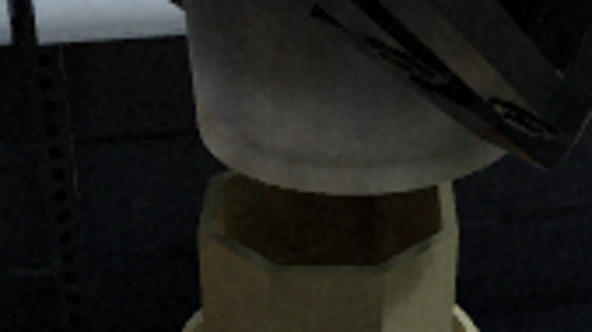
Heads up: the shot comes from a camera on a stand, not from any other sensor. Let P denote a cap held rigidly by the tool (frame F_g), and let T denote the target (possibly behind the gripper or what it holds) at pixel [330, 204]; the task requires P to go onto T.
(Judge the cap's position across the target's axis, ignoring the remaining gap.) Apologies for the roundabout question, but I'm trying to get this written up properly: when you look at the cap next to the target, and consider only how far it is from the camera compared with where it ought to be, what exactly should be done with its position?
Move it closer to the camera

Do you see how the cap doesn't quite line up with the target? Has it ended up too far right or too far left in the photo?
It's ended up too far right.

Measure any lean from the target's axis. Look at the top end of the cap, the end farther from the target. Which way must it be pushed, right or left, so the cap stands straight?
Right

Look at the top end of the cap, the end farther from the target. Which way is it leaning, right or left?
Left
